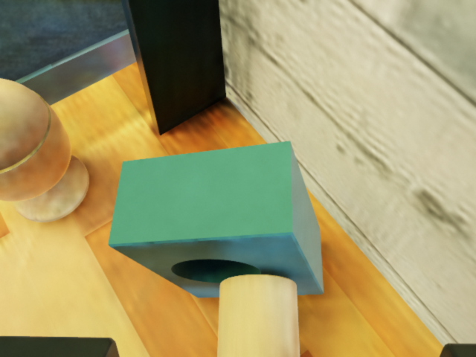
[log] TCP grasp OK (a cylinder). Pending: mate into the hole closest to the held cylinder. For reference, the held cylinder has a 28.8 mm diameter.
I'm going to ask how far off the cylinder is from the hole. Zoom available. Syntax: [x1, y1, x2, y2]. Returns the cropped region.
[130, 77, 410, 357]
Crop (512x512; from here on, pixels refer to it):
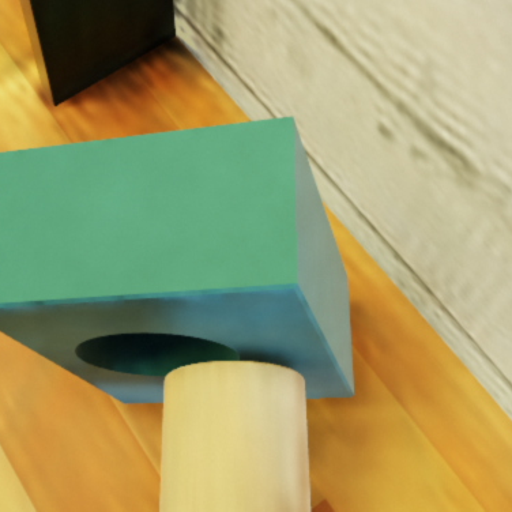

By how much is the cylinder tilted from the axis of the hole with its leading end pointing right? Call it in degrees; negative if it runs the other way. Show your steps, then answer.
Leading end at [234, 378]
20 mm back along its center line: [234, 481]
If it were straight, that would be at [233, 481]
The difference has a component of 1.6 px right
At about 5.13 px/mm, that's 1.6 / 5.13 = 0.3 mm
Its back end leans asin(0.3 / 20) = 1° that way, so its leading end points left
So: -1

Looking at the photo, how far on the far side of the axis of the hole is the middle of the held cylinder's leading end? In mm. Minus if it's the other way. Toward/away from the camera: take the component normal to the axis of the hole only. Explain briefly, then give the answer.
Leading end at [234, 378], hole at [157, 356]
Gap along the axis ≈ 2.9 mm
Pushed straight in, it lands at [234, 364]
Its miss has a component of 5.3 px to the far side
Scale that way ≈ 1.24 px/mm
Offset = 5.3 / 1.24 = 4.3 mm
So: 4.3

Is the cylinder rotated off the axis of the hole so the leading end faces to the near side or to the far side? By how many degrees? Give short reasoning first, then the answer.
If it were straight, the cylinder would be seen about 77° from end-on
It's seen about 76° from end-on
Its back end leans 77 - 76 = 1° to the near side, so its leading end points to the far side
So: far side, 1°
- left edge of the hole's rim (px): [75, 353]
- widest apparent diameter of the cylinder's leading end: 140 px
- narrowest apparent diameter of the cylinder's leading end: 36 px
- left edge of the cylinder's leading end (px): [164, 377]
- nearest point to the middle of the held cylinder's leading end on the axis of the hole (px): [156, 370]
